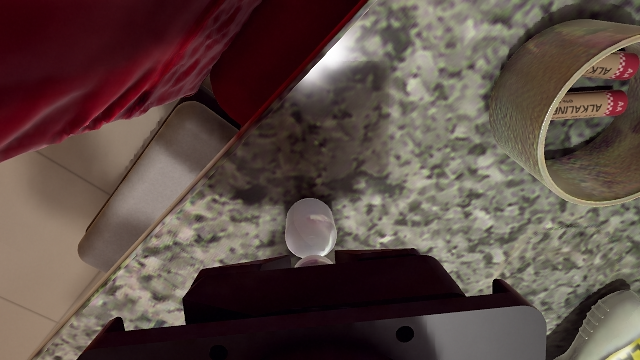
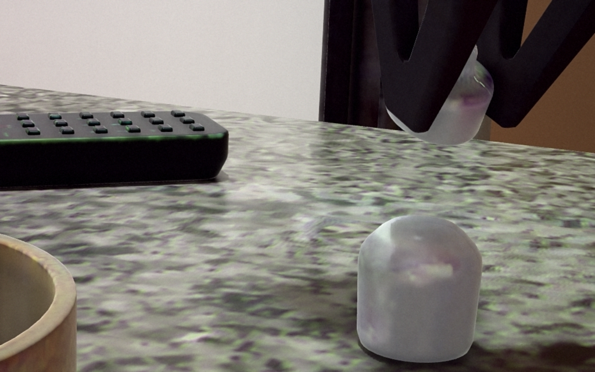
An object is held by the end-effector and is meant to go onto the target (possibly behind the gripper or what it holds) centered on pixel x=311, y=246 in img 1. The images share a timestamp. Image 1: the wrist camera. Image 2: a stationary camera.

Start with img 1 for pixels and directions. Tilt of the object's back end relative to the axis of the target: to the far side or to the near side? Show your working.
If it were straight, the object would be seen about 41° from end-on
It's seen about 12° from end-on
Its back end leans 41 - 12 = 29° to the near side, so its leading end points to the far side
So: Near side
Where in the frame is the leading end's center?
(314, 277)
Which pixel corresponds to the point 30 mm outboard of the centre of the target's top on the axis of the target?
(315, 284)
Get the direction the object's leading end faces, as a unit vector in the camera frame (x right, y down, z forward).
[-0.02, 0.03, 1.00]
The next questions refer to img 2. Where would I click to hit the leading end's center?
(430, 115)
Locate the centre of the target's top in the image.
(422, 221)
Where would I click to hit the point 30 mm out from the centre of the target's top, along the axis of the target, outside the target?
(431, 96)
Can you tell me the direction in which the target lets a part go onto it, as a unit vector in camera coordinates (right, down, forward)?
[-0.04, 0.97, 0.23]
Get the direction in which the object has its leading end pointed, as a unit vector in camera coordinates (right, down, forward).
[-0.26, 0.74, 0.62]
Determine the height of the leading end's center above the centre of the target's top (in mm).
25.5 mm
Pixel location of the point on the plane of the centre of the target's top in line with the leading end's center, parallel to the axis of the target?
(423, 222)
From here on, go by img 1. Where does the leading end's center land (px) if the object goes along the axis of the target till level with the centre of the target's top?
(312, 246)
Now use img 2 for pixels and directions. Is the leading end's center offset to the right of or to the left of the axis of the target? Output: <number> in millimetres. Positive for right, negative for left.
0.0
